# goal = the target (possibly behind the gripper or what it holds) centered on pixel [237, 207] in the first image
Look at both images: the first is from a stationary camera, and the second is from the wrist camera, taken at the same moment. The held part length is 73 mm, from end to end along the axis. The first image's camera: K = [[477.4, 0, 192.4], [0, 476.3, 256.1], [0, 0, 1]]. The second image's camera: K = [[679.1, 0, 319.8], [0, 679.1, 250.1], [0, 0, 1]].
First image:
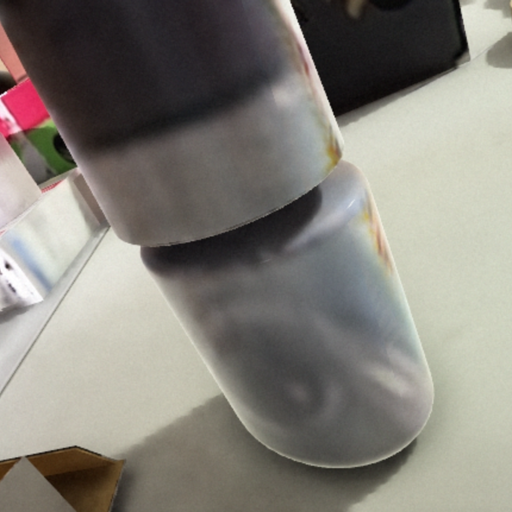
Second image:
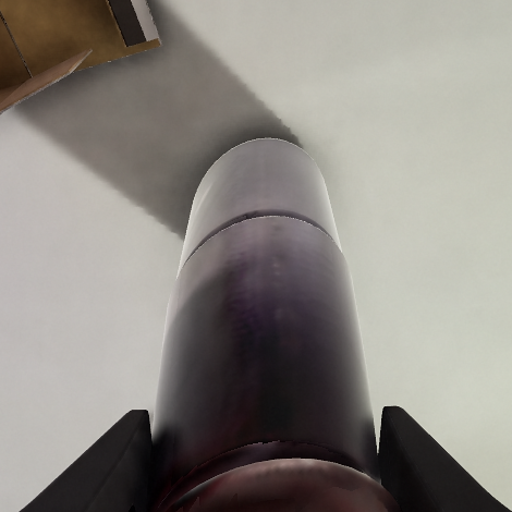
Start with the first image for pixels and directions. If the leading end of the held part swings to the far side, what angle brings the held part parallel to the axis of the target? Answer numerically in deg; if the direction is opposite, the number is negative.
0

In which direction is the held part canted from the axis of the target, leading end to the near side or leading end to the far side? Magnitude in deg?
0°
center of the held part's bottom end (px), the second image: x=259, y=314
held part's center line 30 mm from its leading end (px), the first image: x=138, y=22
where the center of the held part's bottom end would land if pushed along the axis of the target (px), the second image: x=259, y=301
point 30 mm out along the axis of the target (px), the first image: x=161, y=51
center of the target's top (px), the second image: x=259, y=308

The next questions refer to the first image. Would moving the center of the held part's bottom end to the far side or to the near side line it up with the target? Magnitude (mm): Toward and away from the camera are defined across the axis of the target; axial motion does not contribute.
near side, 1.0 mm

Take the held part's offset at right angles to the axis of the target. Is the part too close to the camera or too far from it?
Too far
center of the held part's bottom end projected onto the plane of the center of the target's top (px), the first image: x=229, y=209
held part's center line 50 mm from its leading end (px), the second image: x=262, y=498
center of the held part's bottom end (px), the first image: x=217, y=184
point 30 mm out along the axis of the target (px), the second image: x=260, y=395
